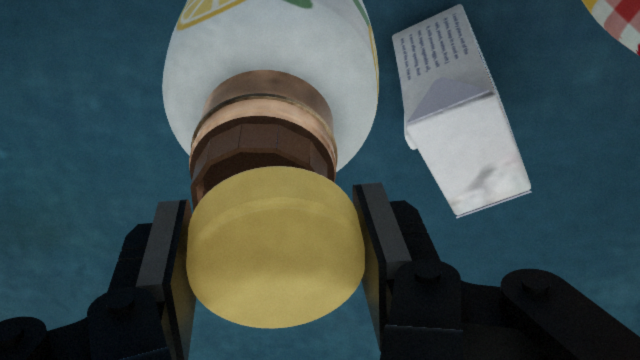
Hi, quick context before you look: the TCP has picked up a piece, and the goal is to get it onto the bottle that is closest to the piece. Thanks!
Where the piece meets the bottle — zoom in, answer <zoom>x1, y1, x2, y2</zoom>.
<zoom>140, 70, 410, 340</zoom>
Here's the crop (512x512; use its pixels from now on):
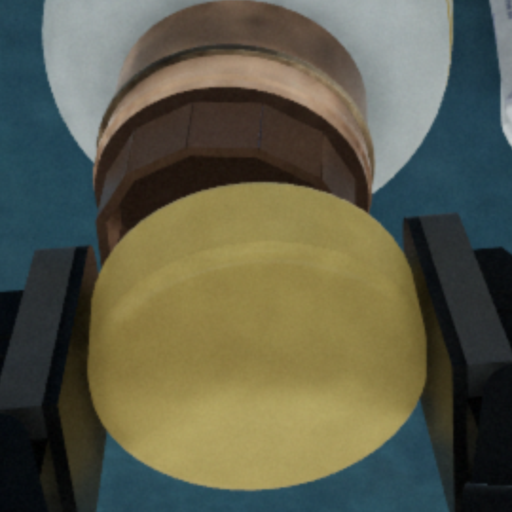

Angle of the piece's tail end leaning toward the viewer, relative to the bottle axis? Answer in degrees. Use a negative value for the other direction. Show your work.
Leading end at (254, 305)
10 mm back along its center line: (259, 361)
If it were straight, that would be at (250, 363)
The difference has a component of 2.3 px toward the viewer
At about 5.78 px/mm, that's 2.3 / 5.78 = 0.4 mm
Its tail end leans asin(0.4 / 10) = 2° that way, so its leading end points away from the viewer
=> 2

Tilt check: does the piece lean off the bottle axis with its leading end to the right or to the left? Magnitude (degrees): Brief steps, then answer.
Leading end at (254, 305)
10 mm back along its center line: (259, 361)
If it were straight, that would be at (250, 363)
The difference has a component of 9.1 px to the right
At about 8.36 px/mm, that's 9.1 / 8.36 = 1.1 mm
Its tail end leans asin(1.1 / 10) = 6° that way, so its leading end points to the left
=> 6 degrees left
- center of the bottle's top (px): (226, 249)
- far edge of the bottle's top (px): (219, 341)
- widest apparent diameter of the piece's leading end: 322 px
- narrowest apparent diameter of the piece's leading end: 237 px
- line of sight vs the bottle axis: 42 degrees
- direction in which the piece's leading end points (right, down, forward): [-0.11, -0.61, 0.78]
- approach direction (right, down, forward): [0.00, -0.64, 0.77]
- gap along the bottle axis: 10.5 mm
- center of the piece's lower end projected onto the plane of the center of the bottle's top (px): (259, 250)
